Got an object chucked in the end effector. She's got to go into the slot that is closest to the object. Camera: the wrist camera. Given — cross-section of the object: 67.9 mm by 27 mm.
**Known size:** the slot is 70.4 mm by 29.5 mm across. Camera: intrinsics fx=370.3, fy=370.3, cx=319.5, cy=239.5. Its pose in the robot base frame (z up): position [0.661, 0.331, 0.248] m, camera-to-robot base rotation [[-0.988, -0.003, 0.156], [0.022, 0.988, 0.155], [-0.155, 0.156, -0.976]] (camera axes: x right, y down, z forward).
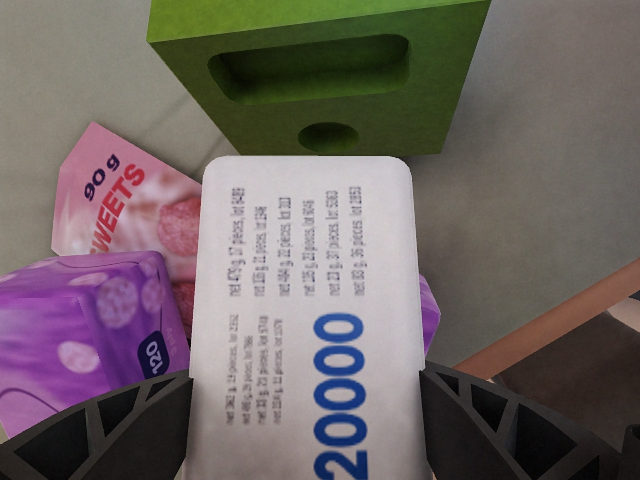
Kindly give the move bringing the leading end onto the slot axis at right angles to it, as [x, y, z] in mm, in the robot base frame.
[-0.7, -1.4, 3.5]
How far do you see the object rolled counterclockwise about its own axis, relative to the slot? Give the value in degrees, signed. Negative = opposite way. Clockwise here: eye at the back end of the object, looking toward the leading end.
-11
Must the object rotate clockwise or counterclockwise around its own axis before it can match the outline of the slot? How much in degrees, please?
11° counterclockwise
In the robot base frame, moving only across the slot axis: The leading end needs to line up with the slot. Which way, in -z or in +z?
+z
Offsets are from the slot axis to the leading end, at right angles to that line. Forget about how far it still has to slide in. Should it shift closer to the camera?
Yes
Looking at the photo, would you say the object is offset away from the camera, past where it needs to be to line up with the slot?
Yes
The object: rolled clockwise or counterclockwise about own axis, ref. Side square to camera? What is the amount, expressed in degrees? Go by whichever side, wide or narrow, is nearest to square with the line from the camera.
0°
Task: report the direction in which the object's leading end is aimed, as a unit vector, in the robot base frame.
[0.05, -0.92, -0.38]
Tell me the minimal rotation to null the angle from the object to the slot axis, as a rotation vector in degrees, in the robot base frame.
[0, 0, -1]
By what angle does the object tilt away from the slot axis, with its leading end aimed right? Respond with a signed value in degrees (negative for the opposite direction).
-1
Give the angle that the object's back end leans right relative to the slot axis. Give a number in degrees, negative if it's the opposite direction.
1
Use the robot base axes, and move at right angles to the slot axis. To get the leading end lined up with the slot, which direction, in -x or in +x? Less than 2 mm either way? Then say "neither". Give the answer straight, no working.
neither
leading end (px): (308, 165)
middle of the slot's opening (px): (309, 74)
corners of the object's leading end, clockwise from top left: (212, 151), (402, 152), (389, 177), (226, 176)
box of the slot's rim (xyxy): [209, 34, 411, 104]
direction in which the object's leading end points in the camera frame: [-0.01, -0.97, 0.23]
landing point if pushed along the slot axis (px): (309, 81)
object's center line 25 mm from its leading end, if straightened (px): (307, 235)
